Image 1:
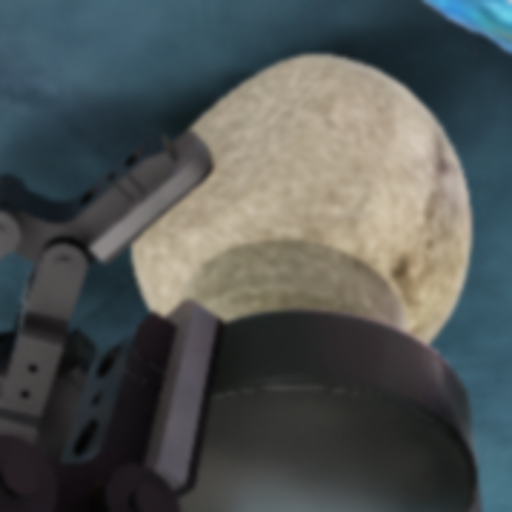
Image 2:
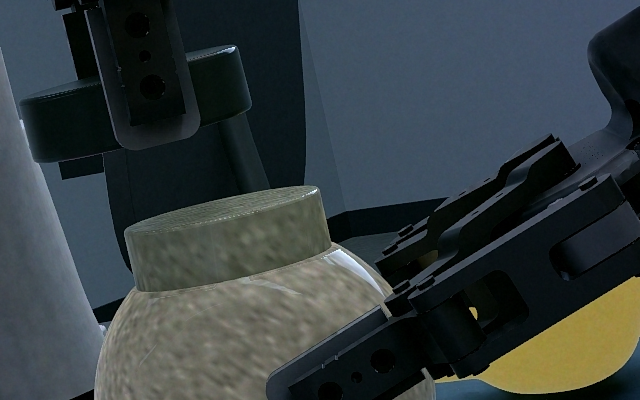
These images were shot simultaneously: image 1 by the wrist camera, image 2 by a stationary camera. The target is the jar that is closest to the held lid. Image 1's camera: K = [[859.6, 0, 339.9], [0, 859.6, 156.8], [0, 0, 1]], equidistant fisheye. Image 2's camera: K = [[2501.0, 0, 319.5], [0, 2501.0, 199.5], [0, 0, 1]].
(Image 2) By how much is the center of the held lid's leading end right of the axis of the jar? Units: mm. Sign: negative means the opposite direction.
-16.1
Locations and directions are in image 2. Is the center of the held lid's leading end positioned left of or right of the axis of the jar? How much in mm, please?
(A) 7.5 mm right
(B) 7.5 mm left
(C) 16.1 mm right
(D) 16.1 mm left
D
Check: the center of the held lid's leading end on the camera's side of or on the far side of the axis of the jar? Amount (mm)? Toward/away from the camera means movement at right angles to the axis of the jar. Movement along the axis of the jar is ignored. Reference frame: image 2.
Camera's side, 6.8 mm
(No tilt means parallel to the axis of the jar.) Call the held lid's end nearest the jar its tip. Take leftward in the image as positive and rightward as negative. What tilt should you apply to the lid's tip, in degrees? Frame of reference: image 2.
2°
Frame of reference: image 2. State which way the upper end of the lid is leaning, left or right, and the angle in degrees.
Left, 2 degrees
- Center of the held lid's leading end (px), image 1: (312, 421)
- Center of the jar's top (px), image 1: (284, 378)
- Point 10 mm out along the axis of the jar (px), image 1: (280, 413)
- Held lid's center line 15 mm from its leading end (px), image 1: (307, 484)
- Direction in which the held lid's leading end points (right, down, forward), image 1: [0.03, -0.53, 0.85]
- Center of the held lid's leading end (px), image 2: (143, 135)
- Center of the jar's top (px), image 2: (221, 208)
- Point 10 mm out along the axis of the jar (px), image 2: (213, 172)
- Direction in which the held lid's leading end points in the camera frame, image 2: [0.24, 0.96, 0.11]
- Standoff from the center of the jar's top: 24.4 mm
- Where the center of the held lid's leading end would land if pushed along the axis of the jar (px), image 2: (163, 223)
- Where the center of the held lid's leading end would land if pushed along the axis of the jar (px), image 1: (319, 332)
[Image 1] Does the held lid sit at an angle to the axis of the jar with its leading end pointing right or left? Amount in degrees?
Left, 1°
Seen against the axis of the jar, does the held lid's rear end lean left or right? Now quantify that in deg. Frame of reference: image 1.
Right, 1°
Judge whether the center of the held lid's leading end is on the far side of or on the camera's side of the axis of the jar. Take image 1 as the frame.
Camera's side
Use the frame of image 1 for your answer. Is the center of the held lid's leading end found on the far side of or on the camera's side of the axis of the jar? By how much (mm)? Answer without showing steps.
Camera's side, 16.2 mm
